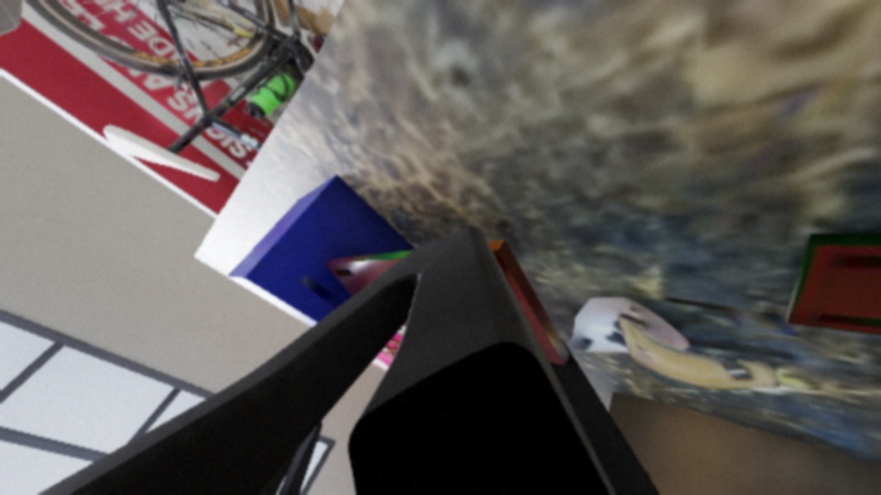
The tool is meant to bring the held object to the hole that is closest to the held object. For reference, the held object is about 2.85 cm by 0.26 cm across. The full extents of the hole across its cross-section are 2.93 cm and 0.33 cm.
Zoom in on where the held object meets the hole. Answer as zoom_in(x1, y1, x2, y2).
zoom_in(200, 100, 560, 460)
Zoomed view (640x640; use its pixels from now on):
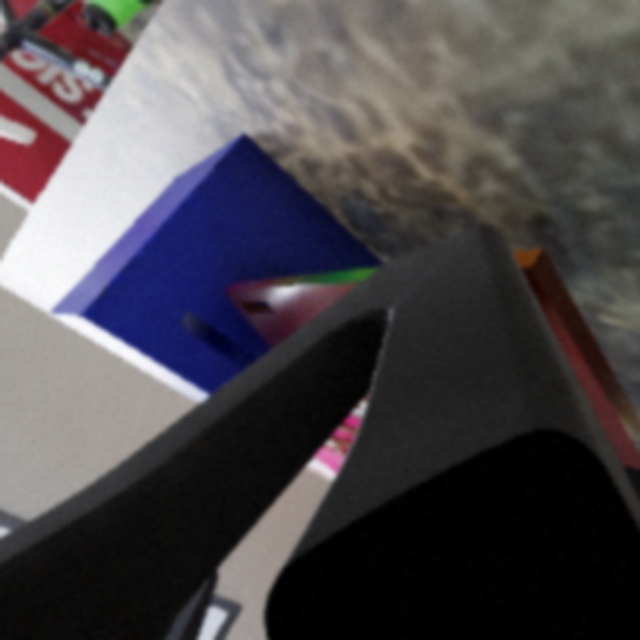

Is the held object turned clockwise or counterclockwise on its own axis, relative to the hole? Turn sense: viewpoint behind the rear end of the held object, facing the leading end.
clockwise

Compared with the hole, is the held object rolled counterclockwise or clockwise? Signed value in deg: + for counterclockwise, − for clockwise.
-13

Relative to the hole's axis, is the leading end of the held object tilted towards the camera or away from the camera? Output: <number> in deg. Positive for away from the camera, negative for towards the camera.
1

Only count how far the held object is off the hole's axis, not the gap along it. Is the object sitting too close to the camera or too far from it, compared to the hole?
Too far

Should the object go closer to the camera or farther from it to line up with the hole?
Closer

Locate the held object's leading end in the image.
x=271, y=337

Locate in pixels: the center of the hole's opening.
x=242, y=357

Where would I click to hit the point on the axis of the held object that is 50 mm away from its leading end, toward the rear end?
x=413, y=352

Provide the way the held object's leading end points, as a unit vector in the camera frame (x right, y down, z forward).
[-0.63, 0.07, 0.77]

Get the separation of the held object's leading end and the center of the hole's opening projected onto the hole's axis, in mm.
1.0 mm

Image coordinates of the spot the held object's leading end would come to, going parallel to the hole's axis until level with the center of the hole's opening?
x=269, y=337

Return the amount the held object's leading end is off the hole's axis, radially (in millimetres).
7.0 mm
